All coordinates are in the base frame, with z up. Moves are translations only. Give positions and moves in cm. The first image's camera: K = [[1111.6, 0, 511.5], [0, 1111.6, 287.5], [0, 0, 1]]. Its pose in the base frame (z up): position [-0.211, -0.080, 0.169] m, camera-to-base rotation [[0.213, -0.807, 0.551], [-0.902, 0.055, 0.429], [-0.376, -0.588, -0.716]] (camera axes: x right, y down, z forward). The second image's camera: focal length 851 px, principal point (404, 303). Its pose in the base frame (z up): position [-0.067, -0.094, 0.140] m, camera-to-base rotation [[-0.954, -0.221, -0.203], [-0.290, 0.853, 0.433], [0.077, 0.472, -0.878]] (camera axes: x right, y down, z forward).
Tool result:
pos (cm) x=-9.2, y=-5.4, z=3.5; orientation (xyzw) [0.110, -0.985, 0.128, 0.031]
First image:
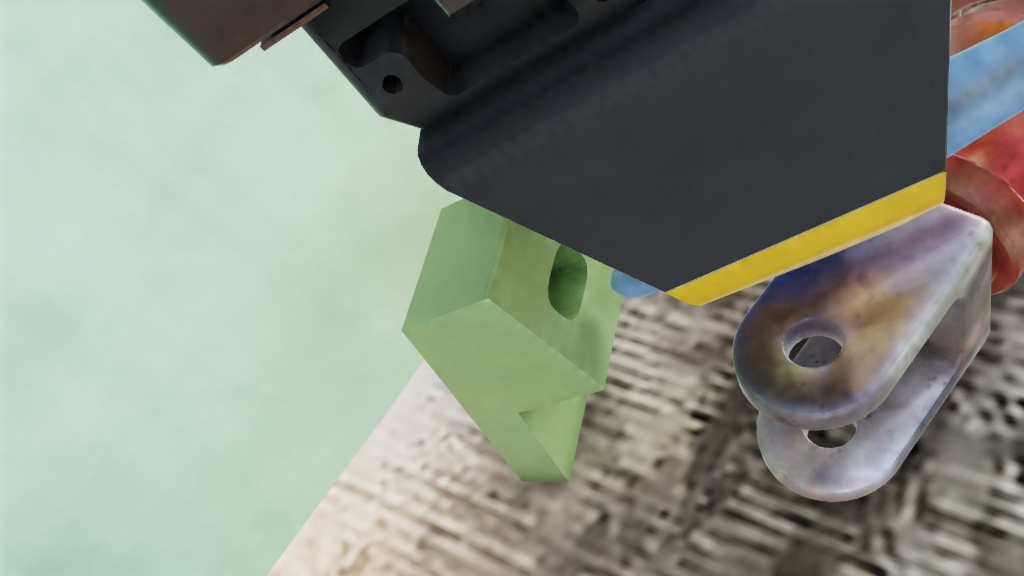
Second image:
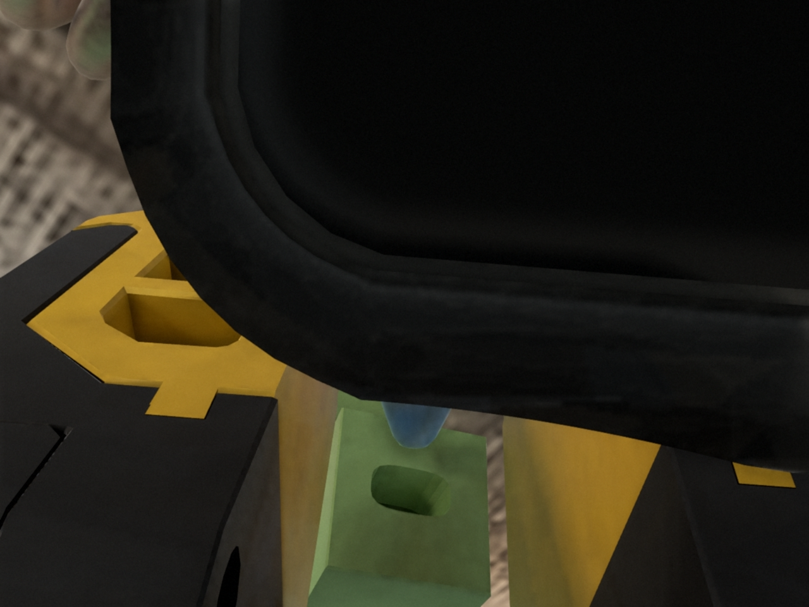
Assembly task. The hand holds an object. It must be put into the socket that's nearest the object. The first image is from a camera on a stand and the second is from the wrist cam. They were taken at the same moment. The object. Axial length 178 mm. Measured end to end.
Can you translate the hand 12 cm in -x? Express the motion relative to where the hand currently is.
x=-12.0, y=0.0, z=0.0
